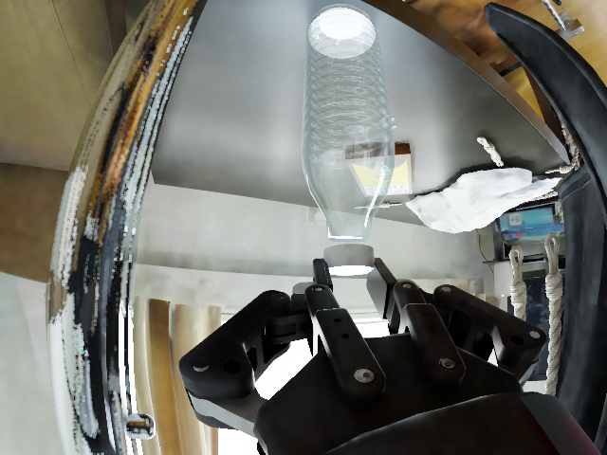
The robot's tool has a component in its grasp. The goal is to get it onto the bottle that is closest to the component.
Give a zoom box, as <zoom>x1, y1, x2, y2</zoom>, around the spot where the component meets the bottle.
<zoom>320, 220, 420, 320</zoom>
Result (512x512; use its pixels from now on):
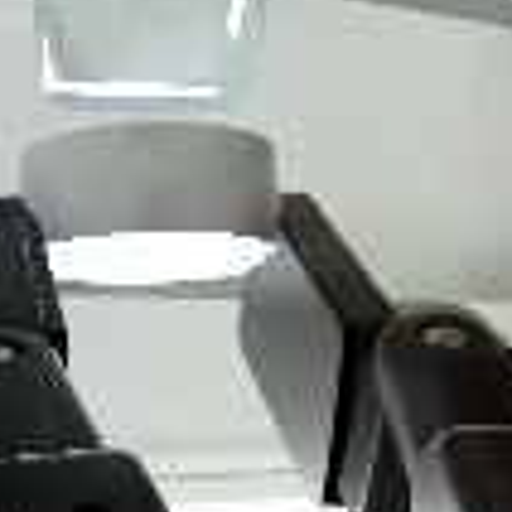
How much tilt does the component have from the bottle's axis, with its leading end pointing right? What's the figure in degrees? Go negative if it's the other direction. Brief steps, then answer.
Leading end at (148, 157)
10 mm back along its center line: (150, 242)
If it were straight, that would be at (147, 244)
The difference has a component of 2.8 px right
At about 8.79 px/mm, that's 2.8 / 8.79 = 0.3 mm
Its rear end leans asin(0.3 / 10) = 2° that way, so its leading end points left
So: -2
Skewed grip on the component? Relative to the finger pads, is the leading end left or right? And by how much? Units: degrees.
right, 1°
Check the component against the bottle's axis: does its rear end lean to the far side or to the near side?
near side
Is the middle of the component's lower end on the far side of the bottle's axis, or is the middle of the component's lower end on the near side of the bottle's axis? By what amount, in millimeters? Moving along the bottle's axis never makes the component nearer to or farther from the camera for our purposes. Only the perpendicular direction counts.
Can't tell exactly from this view: probably between 8.0 mm to the near side and 5.0 mm to the far side. A closer look or another angle would help.
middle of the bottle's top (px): (151, 95)
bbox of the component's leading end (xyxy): [20, 121, 276, 187]
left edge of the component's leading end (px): (19, 161)
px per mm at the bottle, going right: 8.6
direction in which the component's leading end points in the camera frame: [0.02, -0.94, 0.33]
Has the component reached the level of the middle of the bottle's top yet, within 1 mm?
no
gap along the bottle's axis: 7.1 mm
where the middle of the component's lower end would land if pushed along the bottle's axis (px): (148, 96)
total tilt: 7°
